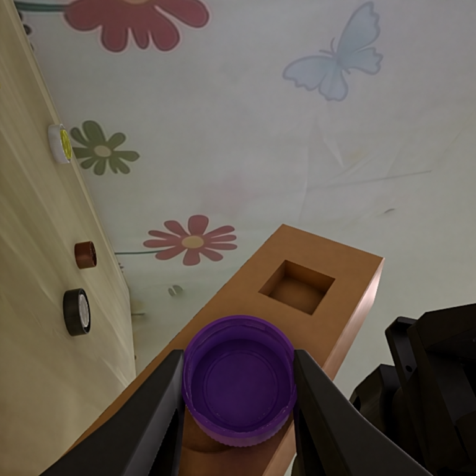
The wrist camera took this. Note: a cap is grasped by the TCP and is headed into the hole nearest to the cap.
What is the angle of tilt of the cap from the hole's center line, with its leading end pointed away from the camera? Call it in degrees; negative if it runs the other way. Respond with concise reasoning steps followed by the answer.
If it were straight, the cap would be seen about 32° from end-on
It's seen about 14° from end-on
Its rear end leans 32 - 14 = 18° towards the camera, so its leading end points away from the camera
Final answer: 18

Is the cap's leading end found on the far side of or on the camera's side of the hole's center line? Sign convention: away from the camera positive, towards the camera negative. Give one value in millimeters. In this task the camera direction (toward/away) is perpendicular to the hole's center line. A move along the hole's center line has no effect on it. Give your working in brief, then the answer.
Leading end at (240, 387), hole at (213, 397)
Gap along the axis ≈ 11.7 mm
Pushed straight in, it lands at (241, 409)
Its miss has a component of 14.2 px towards the camera
Scale that way ≈ 2.96 px/mm
Offset = 14.2 / 2.96 = 4.8 mm
Final answer: -4.8

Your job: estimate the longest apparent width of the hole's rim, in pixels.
108 px

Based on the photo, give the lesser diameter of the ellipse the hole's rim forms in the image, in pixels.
98 px

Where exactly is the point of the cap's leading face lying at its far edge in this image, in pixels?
(235, 336)

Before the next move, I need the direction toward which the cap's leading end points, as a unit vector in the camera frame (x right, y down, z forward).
[0.02, 0.57, 0.82]

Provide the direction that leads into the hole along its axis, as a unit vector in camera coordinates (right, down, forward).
[0.03, 0.79, 0.61]
